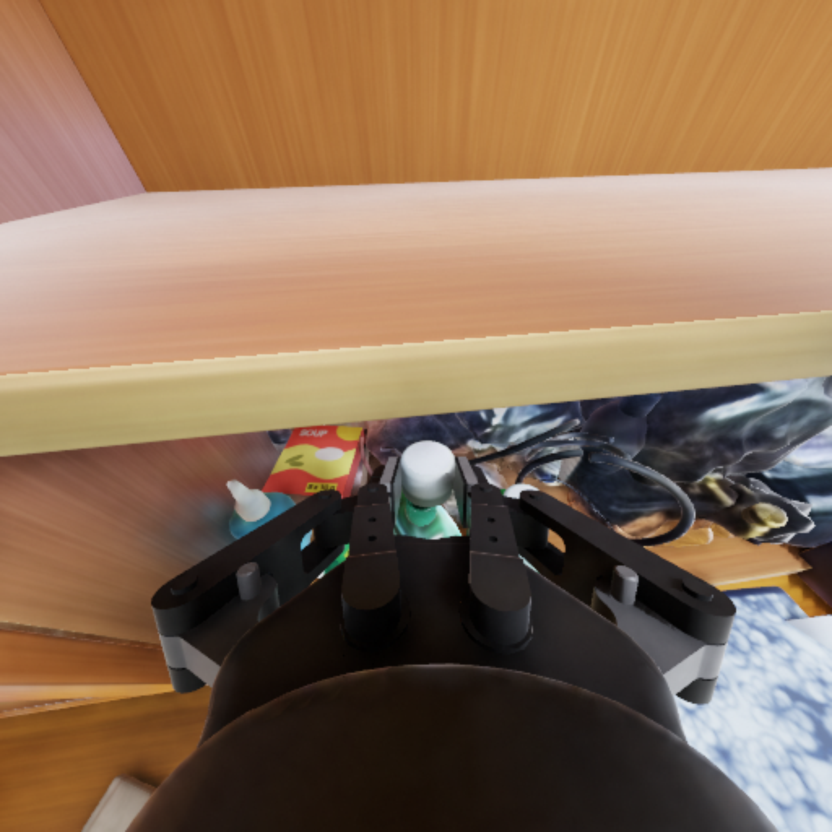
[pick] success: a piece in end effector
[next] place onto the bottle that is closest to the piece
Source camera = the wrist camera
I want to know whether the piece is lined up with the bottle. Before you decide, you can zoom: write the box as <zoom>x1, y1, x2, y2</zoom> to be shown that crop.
<zoom>330, 410, 500, 580</zoom>
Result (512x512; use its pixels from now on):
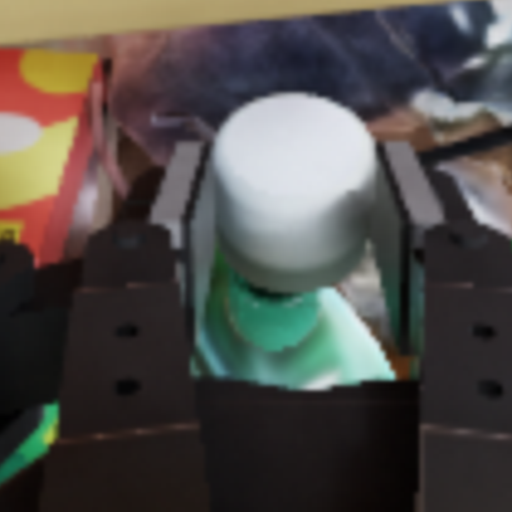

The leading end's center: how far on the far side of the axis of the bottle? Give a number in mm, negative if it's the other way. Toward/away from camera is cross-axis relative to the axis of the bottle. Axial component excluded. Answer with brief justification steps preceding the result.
Leading end at (292, 226), bottle at (273, 264)
Gap along the axis ≈ 29.2 mm
Pushed straight on, it lands at (291, 293)
Its miss has a component of 29.1 px towards the camera
Scale that way ≈ 4.06 px/mm
Offset = 29.1 / 4.06 = 7.2 mm
Answer: -7.2

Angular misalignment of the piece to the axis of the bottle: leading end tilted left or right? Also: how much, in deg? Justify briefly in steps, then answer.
Leading end at (292, 226)
20 mm back along its center line: (293, 158)
If it were straight, that would be at (294, 170)
The difference has a component of 0.7 px left
At about 5.39 px/mm, that's 0.7 / 5.39 = 0.1 mm
Its tail end leans asin(0.1 / 20) = 0° that way
Answer: 0°

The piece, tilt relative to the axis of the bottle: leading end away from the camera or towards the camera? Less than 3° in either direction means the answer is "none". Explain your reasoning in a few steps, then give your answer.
If it were straight, the piece would be seen about 30° from end-on
It's seen about 38° from end-on
Its tail end leans 38 - 30 = 8° away from the camera, so its leading end points towards the camera
Answer: towards
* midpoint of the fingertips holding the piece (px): (293, 203)
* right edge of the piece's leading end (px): (369, 227)
